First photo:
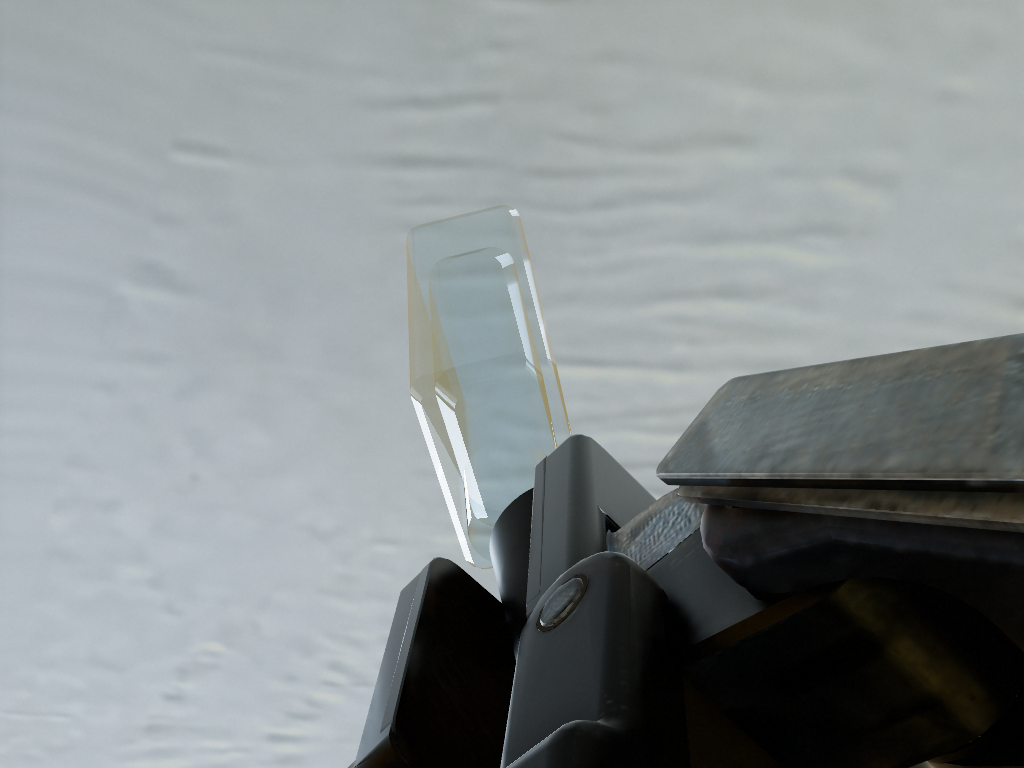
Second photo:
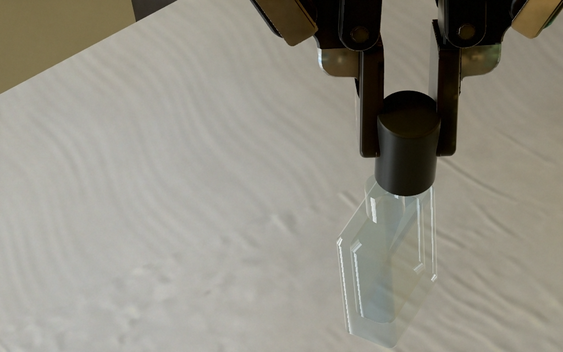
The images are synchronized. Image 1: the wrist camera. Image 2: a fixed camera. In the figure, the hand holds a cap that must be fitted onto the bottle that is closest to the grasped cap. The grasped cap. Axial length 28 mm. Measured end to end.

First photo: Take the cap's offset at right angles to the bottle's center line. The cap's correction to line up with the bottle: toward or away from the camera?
Away
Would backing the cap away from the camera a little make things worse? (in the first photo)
No
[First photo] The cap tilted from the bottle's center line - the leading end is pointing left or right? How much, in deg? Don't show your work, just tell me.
Left, 5 deg
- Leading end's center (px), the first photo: x=565, y=539
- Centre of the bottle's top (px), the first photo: x=515, y=529
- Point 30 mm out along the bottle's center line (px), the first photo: x=539, y=706
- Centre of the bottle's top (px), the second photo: x=384, y=186
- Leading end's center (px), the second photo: x=404, y=172
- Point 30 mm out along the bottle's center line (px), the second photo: x=379, y=118
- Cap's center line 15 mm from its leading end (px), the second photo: x=407, y=140
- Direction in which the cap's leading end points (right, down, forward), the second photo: [0.02, 0.65, 0.76]
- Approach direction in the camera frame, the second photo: [0.10, 0.68, 0.73]
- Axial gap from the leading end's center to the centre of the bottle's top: 7 mm
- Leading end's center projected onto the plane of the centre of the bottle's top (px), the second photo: x=405, y=187
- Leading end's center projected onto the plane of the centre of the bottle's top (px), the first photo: x=558, y=505
